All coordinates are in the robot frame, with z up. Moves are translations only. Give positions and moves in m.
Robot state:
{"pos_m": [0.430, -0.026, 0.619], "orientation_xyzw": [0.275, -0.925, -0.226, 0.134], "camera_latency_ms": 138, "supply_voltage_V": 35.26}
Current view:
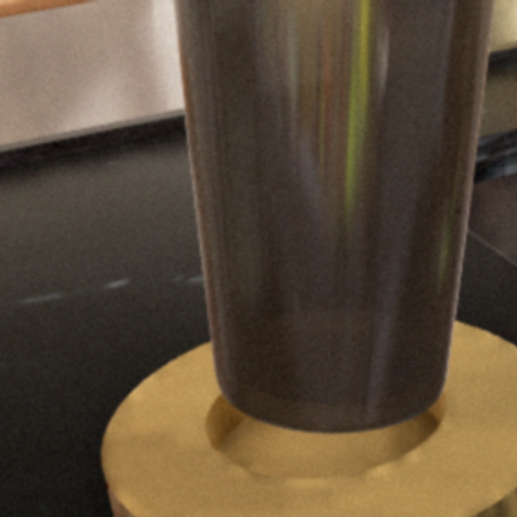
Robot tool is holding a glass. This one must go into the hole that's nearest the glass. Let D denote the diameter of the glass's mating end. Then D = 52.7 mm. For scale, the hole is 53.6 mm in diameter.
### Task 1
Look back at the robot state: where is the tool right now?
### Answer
[0.430, -0.026, 0.619]
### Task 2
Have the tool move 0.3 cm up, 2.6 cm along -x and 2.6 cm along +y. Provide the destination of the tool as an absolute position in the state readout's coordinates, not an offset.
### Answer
[0.404, 0.000, 0.622]
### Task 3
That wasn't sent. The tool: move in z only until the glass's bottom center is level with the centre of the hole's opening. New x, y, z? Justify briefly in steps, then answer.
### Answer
Now at [0.430, -0.026, 0.619]
Move by [0.000, 0.000, -0.004]
x: 0.430 + 0.000 = 0.430
y: -0.026 + 0.000 = -0.026
z: 0.619 - 0.004 = 0.615
Answer: [0.430, -0.026, 0.615]
